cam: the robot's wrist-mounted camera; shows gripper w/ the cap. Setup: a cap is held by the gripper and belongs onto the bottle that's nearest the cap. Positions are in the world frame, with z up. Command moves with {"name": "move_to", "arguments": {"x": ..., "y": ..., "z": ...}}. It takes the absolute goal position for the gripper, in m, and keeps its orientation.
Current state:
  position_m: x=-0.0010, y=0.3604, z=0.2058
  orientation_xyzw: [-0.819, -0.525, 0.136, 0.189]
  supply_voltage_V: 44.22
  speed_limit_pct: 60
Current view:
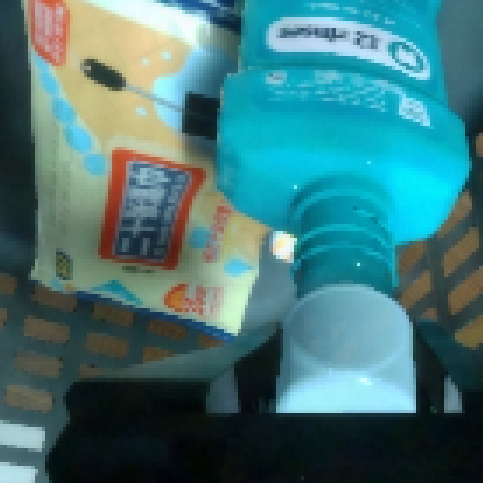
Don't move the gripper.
{"name": "move_to", "arguments": {"x": -0.0010, "y": 0.3604, "z": 0.2058}}
